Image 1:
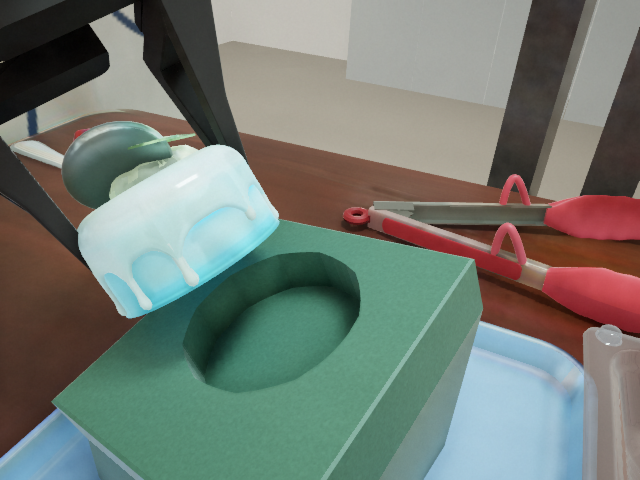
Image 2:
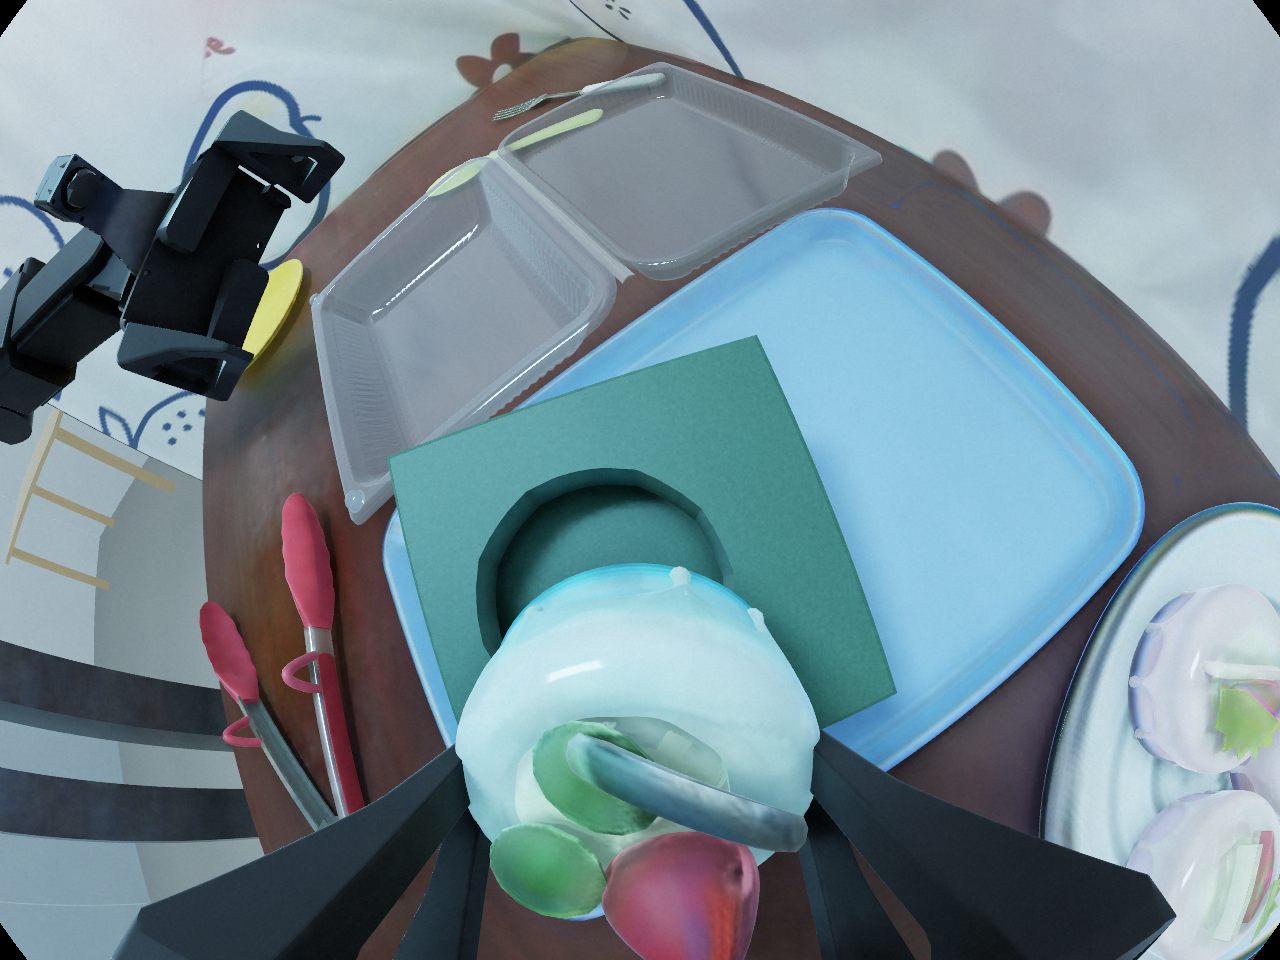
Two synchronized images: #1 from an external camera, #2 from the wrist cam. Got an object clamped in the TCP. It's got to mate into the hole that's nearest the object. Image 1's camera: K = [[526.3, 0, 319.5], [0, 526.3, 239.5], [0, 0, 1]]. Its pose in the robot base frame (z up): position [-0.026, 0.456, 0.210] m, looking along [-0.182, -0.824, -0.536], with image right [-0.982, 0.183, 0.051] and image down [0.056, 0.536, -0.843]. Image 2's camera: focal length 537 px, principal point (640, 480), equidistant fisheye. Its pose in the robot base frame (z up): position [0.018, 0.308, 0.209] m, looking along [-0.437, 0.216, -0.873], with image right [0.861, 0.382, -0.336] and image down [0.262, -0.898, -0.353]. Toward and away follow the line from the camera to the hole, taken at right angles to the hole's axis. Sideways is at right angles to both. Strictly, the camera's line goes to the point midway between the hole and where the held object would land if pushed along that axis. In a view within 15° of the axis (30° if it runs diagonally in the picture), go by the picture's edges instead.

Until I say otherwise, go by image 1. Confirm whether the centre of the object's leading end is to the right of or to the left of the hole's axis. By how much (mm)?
Left, 13.1 mm

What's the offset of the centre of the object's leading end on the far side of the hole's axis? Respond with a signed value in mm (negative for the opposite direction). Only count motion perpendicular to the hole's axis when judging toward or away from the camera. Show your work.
Leading end at (204, 266), hole at (270, 312)
Gap along the axis ≈ 17.2 mm
Pushed straight in, it lands at (222, 298)
Its miss has a component of 36.0 px further from the camera
Scale that way ≈ 1.59 px/mm
Offset = 36.0 / 1.59 = 22.6 mm
Answer: 22.6

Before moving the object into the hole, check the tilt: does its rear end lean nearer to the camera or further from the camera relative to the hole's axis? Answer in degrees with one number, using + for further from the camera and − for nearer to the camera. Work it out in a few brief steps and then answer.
If it were straight, the object would be seen about 58° from end-on
It's seen about 82° from end-on
Its rear end leans 82 - 58 = 24° further from the camera, so its leading end points nearer to the camera
Answer: 24

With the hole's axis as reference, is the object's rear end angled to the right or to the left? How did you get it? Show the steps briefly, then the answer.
Leading end at (204, 266)
50 mm back along its center line: (129, 150)
If it were straight, that would be at (140, 152)
The difference has a component of 11.0 px to the left
At about 3.0 px/mm, that's 11.0 / 3.0 = 3.7 mm
Its rear end leans asin(3.7 / 50) = 4° that way, so its leading end points to the right
Answer: Left
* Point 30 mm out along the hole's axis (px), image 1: (239, 251)
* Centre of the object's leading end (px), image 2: (638, 699)
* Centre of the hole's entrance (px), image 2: (602, 595)
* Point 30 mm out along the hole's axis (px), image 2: (590, 591)
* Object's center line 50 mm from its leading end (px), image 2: (638, 870)
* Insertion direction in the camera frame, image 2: [0.01, 0.24, 0.97]
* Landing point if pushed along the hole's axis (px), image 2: (639, 688)
